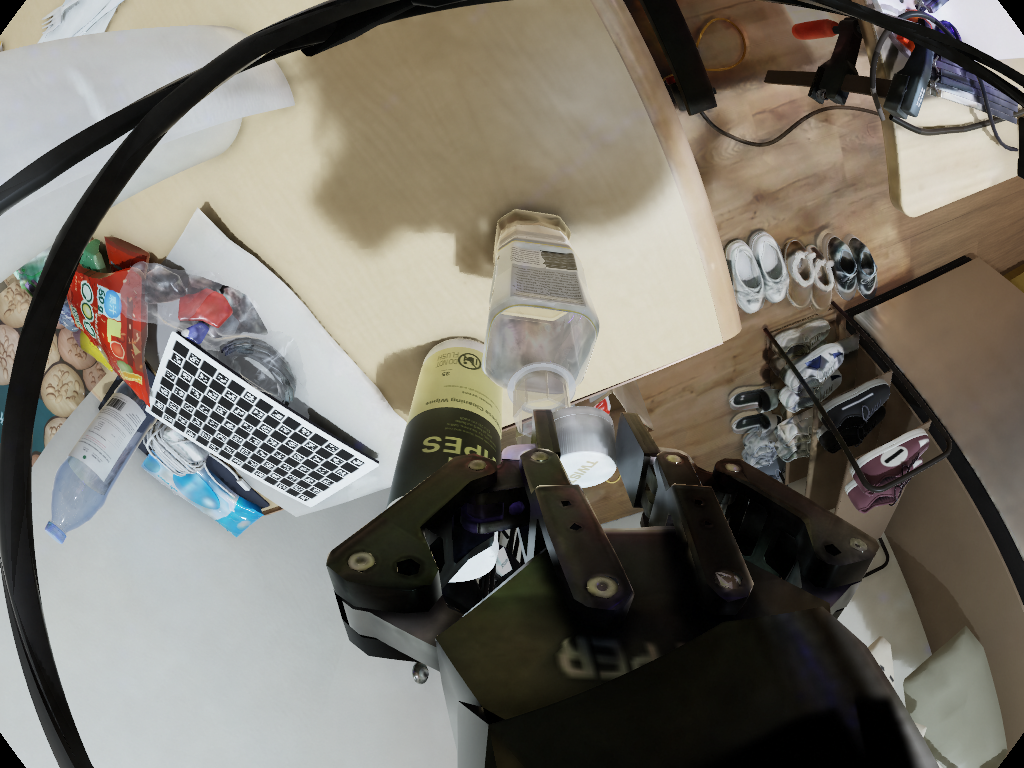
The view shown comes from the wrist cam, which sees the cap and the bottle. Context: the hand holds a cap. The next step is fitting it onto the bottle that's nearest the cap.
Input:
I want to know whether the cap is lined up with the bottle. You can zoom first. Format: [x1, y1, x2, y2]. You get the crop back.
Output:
[460, 280, 680, 500]
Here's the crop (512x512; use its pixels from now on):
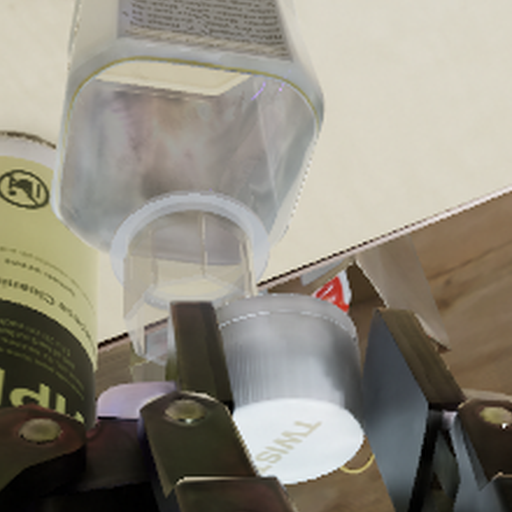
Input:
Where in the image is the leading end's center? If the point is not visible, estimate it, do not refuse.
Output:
(271, 346)
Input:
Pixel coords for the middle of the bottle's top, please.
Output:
(194, 325)
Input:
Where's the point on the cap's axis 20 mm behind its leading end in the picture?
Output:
(281, 438)
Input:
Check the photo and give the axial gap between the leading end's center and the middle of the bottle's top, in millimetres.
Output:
6.0 mm
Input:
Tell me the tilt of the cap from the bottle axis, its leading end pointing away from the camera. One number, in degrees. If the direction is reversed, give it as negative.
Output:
-7.3
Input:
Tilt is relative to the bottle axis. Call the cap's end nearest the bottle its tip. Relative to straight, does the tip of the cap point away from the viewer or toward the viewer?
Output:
toward
